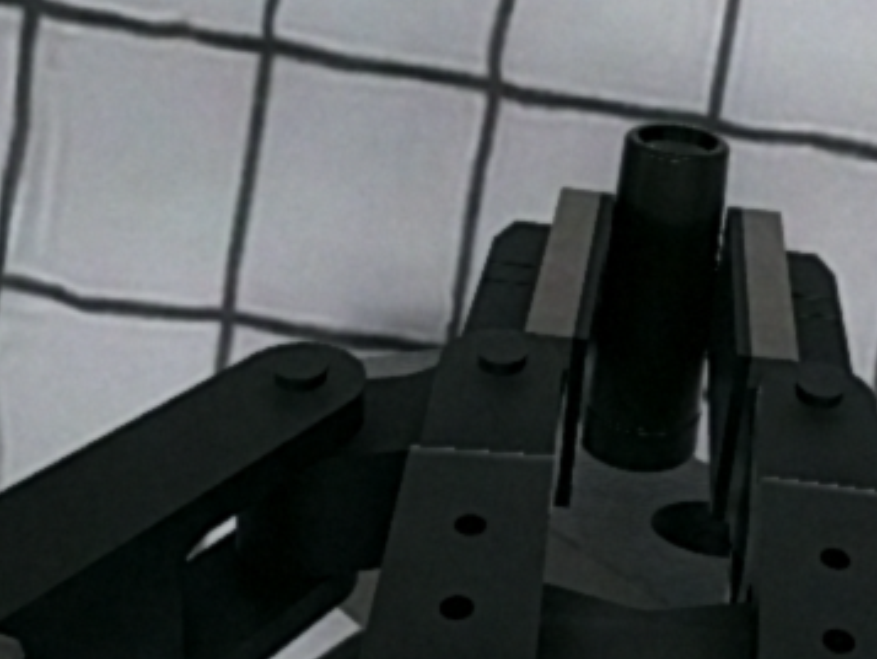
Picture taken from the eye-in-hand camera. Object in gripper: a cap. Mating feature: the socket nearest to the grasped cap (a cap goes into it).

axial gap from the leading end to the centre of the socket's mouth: 7.4 mm
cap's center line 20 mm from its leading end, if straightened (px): (656, 299)
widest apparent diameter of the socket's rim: 136 px
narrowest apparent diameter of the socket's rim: 55 px
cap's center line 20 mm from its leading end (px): (655, 308)
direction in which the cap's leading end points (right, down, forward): [-0.14, 0.94, 0.30]
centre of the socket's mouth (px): (718, 528)

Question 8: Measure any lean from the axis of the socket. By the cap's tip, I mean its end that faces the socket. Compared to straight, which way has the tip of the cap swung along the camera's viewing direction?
Away from the camera

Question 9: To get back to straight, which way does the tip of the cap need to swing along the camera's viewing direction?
Toward the camera
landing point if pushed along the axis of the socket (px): (630, 494)

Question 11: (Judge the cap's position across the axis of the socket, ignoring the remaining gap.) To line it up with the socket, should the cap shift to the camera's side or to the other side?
the camera's side

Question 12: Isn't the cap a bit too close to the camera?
No
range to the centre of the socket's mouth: 19.5 cm
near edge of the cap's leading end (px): (631, 474)

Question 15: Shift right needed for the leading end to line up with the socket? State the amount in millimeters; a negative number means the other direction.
+12.2

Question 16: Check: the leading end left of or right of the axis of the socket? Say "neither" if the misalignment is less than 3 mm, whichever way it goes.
left
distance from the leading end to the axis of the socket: 14.3 mm
